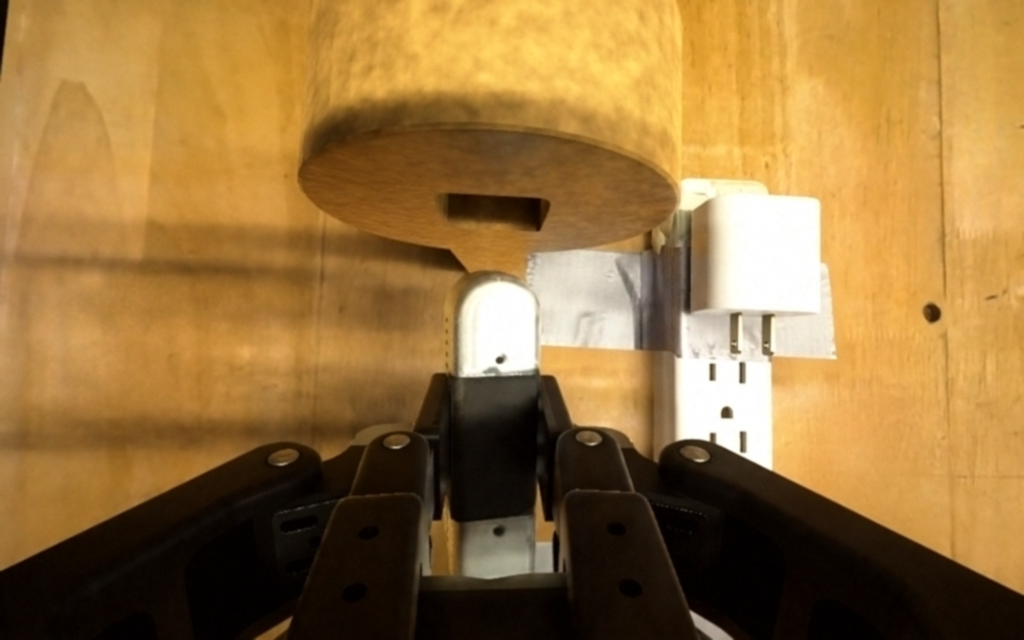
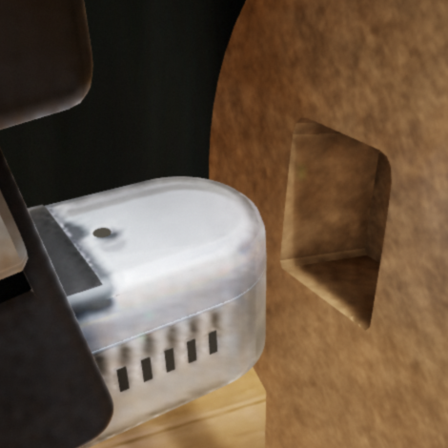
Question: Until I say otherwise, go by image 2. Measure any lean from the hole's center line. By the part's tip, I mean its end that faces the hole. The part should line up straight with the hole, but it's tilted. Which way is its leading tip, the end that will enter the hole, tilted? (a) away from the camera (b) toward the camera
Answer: b

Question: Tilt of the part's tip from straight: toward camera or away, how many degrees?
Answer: Toward, 3°

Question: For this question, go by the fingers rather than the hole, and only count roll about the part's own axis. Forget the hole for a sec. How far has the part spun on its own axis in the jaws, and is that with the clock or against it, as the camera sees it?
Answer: 10 degrees with the clock

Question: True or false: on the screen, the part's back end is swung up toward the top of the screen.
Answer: False

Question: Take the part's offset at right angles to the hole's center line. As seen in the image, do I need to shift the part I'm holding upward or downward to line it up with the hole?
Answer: upward

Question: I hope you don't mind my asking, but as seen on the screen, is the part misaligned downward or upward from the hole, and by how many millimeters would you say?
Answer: Downward, 4.9 mm

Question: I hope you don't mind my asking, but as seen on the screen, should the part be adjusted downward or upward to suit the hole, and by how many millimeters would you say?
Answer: Upward, 4.9 mm

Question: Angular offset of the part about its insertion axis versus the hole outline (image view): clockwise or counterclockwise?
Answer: clockwise

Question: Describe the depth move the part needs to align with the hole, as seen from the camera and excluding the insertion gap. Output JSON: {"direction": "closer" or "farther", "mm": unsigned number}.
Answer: {"direction": "closer", "mm": 2.0}

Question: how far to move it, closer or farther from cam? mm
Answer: closer, 2.0 mm

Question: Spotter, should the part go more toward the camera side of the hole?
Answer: Yes
